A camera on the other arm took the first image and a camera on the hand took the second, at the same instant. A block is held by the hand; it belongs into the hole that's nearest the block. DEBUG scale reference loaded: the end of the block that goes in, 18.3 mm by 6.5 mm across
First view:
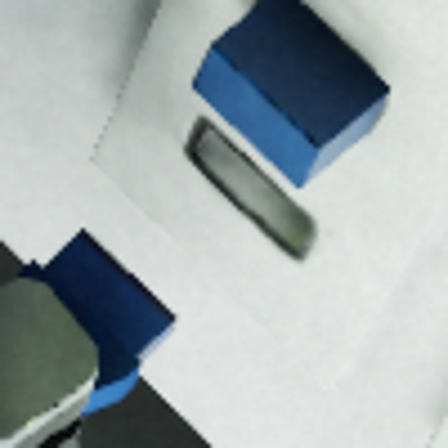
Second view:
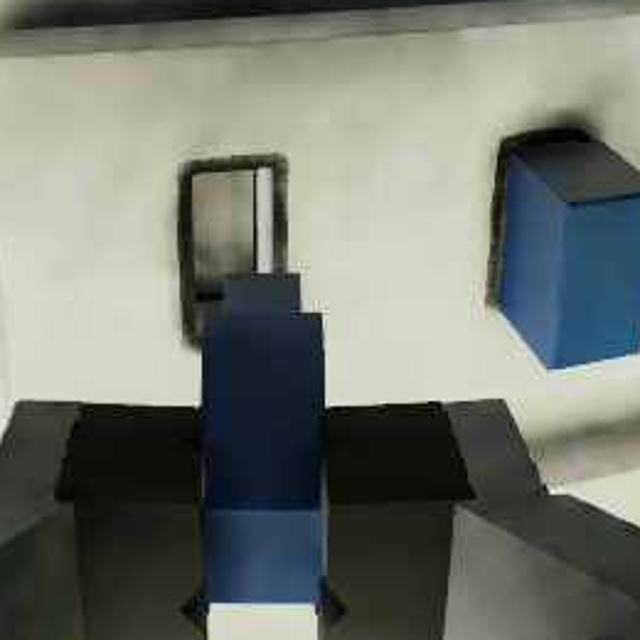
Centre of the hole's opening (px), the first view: (250, 190)
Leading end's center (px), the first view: (128, 280)
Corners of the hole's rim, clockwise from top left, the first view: (206, 123), (311, 225), (295, 256), (190, 154)
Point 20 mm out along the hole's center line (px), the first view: (154, 270)
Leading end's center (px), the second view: (261, 359)
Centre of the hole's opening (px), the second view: (233, 257)
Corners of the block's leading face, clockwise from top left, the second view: (224, 272), (300, 272), (295, 438), (225, 437)
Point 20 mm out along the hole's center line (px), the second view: (273, 355)
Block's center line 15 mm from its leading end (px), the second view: (261, 462)
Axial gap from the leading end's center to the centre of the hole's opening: 23.0 mm
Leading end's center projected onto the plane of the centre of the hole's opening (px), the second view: (217, 245)
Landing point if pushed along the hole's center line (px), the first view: (239, 187)

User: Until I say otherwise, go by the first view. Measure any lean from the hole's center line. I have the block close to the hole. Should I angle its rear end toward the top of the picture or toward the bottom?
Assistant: Top

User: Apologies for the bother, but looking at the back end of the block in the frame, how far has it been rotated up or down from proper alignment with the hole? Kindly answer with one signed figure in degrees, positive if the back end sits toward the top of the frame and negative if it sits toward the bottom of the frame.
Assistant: -4°

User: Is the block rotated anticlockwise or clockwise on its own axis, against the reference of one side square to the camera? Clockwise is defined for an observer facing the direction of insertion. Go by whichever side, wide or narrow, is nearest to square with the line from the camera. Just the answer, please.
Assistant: Anticlockwise

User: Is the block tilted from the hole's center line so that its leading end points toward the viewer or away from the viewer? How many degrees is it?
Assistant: 11° toward

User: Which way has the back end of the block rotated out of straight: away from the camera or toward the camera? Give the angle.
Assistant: Away from the camera, 11°

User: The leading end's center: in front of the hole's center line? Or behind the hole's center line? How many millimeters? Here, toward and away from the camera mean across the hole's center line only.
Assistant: 2.1 mm behind
